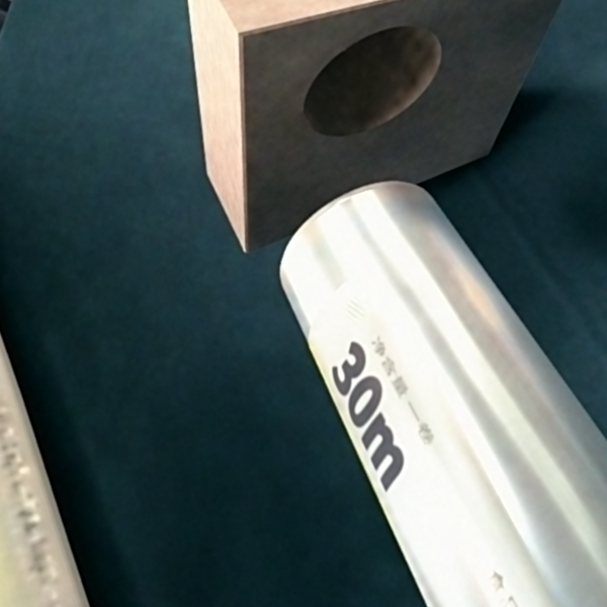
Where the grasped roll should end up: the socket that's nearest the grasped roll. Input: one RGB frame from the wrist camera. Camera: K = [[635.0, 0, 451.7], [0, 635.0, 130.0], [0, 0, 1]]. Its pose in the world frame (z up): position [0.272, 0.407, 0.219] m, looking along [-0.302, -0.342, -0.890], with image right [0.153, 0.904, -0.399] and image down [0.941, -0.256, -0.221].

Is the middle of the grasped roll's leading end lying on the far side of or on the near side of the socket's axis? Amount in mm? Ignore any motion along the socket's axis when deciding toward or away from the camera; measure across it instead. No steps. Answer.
Far side, 1 mm
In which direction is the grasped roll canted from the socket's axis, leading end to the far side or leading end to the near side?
Far side
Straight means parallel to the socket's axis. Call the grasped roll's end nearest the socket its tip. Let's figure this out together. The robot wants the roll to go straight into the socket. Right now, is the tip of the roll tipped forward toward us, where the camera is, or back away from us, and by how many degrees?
Back away from us, 11 degrees.
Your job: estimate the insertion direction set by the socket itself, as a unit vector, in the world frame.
[-0.90, -0.43, 0.00]
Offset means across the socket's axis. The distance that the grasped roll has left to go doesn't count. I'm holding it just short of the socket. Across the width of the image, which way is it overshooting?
To the left.
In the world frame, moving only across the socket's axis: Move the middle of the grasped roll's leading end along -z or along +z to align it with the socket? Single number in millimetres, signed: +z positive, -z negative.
-7
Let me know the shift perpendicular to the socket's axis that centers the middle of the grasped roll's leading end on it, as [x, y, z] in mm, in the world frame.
[-9.3, 19.4, -7.0]
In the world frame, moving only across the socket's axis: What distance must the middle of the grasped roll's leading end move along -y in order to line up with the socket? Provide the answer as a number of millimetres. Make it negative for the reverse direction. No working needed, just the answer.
-19
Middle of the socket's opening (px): [375, 84]
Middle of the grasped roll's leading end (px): [358, 238]
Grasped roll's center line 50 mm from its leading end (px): [475, 440]
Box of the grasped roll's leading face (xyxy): [278, 177, 429, 293]
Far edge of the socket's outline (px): [391, 118]
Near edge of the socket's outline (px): [355, 42]
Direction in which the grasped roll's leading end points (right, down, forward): [-0.51, -0.63, 0.59]
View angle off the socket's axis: 58 degrees
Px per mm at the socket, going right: 4.0
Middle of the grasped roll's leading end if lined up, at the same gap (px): [441, 183]
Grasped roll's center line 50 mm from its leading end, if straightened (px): [478, 447]
